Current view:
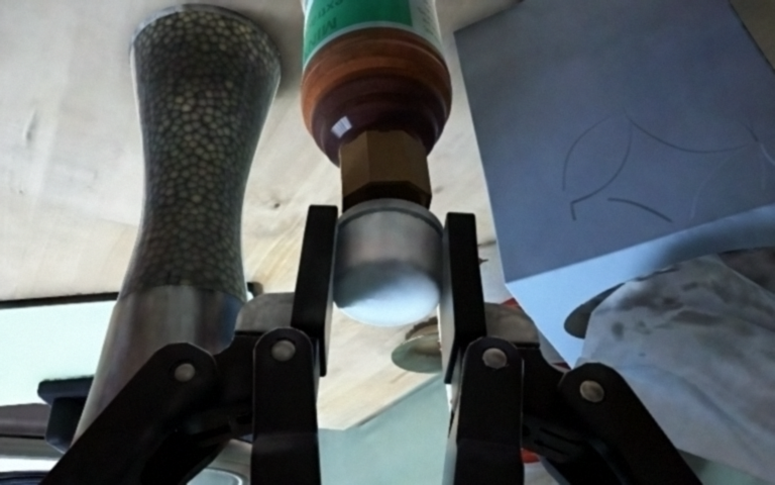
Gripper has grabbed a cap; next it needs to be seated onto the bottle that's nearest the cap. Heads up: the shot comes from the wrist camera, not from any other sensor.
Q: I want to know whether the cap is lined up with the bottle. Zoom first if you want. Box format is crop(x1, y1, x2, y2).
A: crop(290, 130, 480, 320)
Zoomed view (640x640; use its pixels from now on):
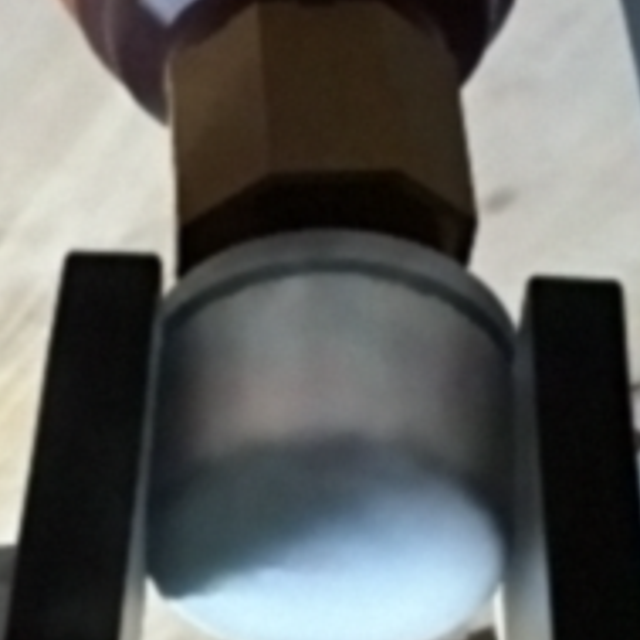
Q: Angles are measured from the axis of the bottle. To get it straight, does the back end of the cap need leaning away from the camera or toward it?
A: Away from the camera
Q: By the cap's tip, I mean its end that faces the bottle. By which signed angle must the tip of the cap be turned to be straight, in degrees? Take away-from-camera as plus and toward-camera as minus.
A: -10°
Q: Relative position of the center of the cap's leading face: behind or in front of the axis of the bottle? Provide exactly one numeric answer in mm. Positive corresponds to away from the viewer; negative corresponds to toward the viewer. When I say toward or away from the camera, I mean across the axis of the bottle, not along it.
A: +6.7
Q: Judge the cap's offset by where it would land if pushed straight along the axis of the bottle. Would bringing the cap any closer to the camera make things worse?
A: No
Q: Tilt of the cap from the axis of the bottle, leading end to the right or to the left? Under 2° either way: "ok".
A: right
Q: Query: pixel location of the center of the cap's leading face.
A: (331, 363)
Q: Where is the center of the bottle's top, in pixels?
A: (325, 261)
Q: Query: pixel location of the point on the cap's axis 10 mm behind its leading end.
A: (329, 461)
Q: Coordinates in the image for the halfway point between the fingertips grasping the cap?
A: (332, 346)
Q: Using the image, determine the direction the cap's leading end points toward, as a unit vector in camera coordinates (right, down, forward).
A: [0.02, -0.75, 0.66]
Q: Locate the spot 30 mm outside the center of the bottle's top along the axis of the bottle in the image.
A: (358, 611)
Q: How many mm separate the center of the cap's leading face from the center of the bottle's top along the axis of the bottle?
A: 5.1 mm
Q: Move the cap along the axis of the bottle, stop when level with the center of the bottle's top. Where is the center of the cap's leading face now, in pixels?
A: (326, 309)
